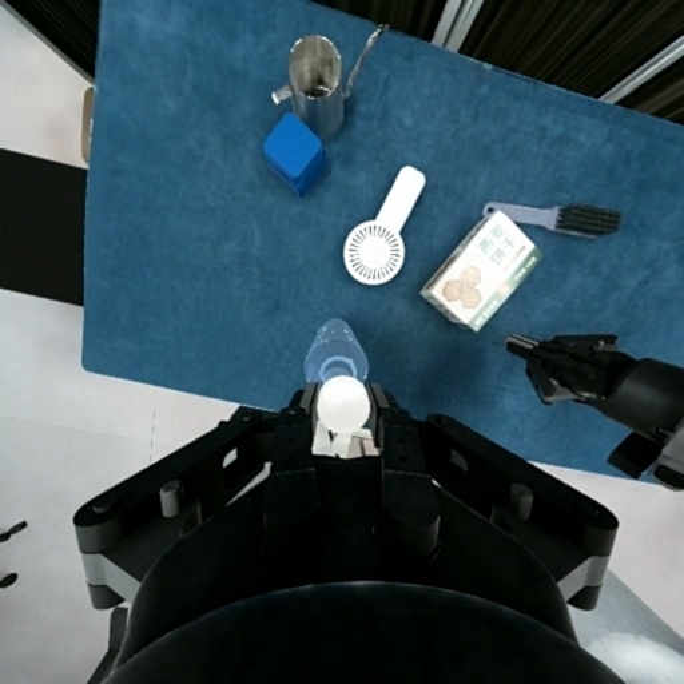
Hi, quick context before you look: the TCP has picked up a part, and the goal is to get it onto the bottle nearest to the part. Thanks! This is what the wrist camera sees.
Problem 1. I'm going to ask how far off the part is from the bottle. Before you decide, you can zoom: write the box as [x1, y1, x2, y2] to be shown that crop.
[290, 300, 430, 440]
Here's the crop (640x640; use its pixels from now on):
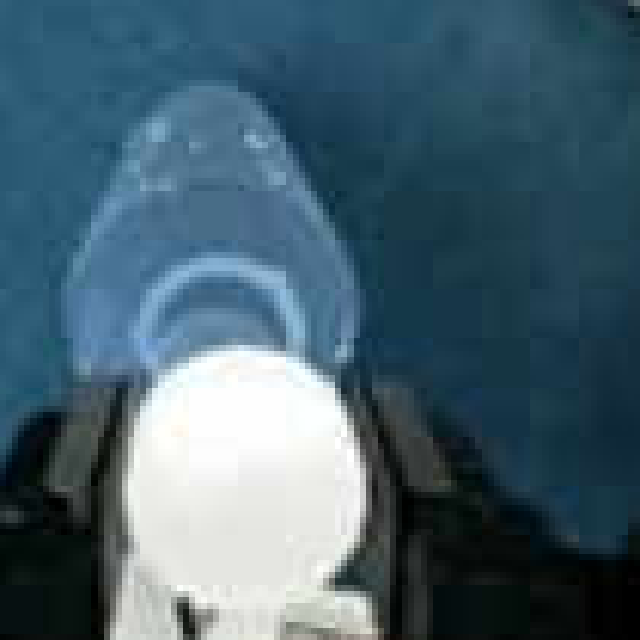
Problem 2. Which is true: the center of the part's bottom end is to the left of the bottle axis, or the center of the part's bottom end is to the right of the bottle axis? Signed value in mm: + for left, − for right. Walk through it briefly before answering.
Leading end at x=242, y=460, bottle at x=220, y=341
Gap along the axis ≈ 51.4 mm
Pushed straight on, it lands at x=232, y=341
Its miss has a component of 11.7 px right
Scale that way ≈ 5.39 px/mm
Offset = 11.7 / 5.39 = 2.2 mm
Answer: -2.2
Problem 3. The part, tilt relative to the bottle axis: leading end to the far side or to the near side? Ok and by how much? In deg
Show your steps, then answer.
If it were straight, the part would be seen about 24° from end-on
It's seen about 19° from end-on
Its back end leans 24 - 19 = 5° to the near side, so its leading end points to the far side
Answer: Far side, 5°
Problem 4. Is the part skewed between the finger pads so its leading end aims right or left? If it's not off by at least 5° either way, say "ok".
ok
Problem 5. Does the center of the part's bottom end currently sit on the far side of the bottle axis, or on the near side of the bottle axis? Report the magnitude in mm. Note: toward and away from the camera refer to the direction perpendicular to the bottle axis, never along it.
Far side, 0.2 mm
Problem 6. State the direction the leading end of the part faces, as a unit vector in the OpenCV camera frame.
[-0.02, -0.09, 1.00]
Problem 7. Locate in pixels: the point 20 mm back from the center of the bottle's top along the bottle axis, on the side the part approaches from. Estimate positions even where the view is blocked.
x=222, y=379
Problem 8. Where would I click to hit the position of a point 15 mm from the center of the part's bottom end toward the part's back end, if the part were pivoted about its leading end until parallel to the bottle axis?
x=246, y=511
